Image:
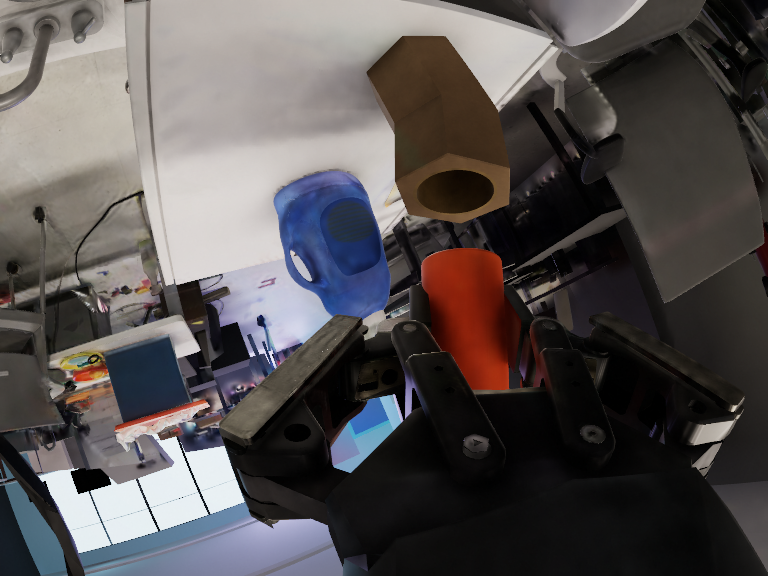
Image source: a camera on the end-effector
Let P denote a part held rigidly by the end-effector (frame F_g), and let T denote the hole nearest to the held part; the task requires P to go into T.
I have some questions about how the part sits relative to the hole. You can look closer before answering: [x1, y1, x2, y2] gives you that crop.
[320, 130, 600, 410]
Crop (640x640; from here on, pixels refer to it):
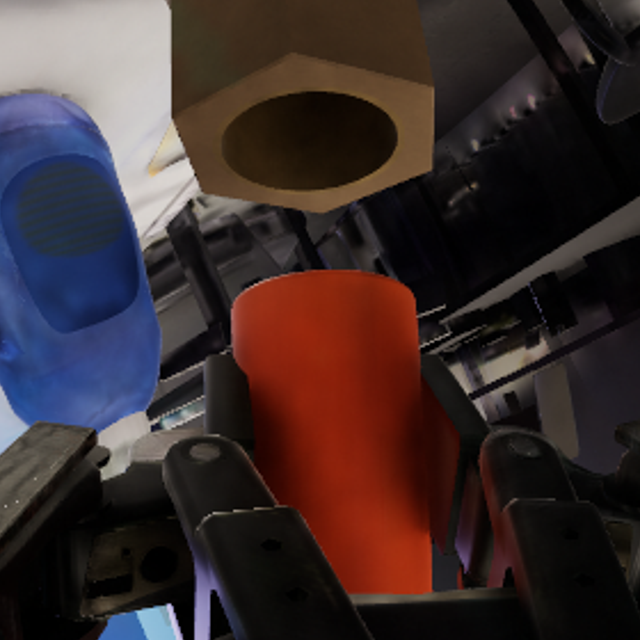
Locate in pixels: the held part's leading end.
[323, 300]
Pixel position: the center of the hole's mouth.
[309, 145]
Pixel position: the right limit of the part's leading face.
[414, 296]
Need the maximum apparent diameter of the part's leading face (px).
182 px
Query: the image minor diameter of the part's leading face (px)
62 px
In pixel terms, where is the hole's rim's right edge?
[398, 138]
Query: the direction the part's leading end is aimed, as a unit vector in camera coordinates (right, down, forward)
[0.01, -0.96, 0.28]
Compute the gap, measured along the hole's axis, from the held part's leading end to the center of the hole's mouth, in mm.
36.7 mm
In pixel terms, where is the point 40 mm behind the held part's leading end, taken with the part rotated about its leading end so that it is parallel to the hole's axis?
[334, 511]
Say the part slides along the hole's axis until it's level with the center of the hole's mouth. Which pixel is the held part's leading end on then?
[309, 138]
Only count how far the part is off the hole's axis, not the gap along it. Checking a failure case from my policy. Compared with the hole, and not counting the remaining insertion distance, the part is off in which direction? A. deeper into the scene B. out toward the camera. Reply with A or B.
B
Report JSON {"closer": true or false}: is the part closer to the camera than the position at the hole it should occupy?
{"closer": true}
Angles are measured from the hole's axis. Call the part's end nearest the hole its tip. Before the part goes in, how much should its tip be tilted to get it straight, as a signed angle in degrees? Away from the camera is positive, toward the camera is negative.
+4.3°
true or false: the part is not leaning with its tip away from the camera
true
